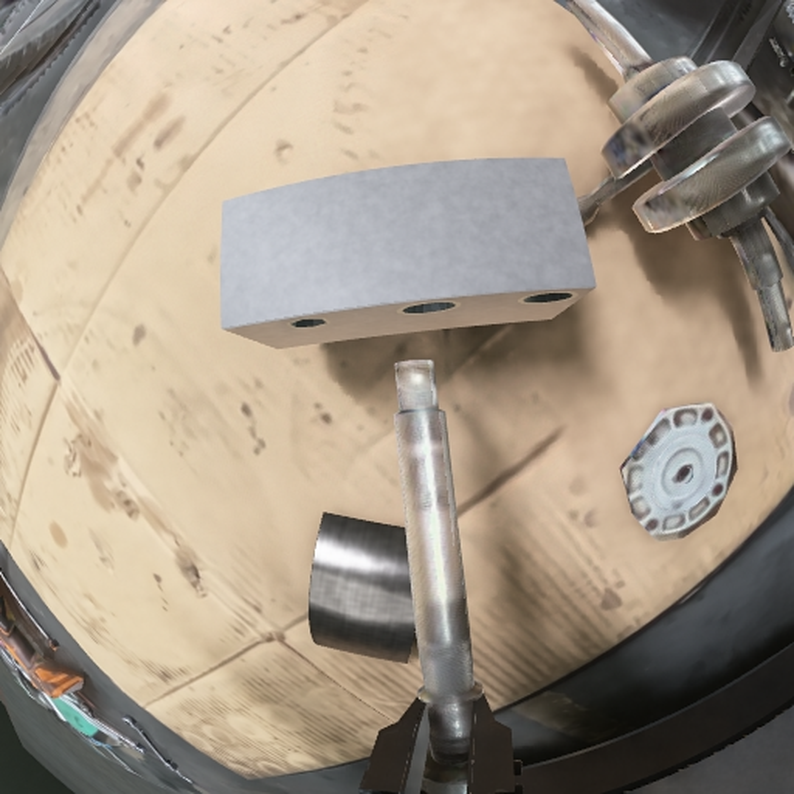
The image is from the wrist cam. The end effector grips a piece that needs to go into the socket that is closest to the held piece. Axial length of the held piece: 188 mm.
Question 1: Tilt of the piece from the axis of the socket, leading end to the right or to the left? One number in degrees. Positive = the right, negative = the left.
0

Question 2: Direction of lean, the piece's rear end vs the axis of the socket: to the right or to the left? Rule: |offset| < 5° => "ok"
ok

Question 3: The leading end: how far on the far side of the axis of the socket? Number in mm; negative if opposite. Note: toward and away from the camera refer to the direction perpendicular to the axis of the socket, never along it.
1.4

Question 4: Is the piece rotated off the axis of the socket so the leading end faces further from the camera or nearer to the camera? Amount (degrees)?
4° further

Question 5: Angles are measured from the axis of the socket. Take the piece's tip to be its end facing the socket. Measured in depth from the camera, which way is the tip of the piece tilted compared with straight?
Away from the camera
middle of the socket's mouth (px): (429, 308)
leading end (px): (413, 361)
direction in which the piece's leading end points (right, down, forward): [-0.10, -0.99, 0.09]

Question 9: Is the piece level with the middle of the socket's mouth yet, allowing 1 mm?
no
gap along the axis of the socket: 16.6 mm
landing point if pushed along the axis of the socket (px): (408, 311)
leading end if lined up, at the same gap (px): (434, 359)
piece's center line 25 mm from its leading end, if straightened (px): (421, 440)
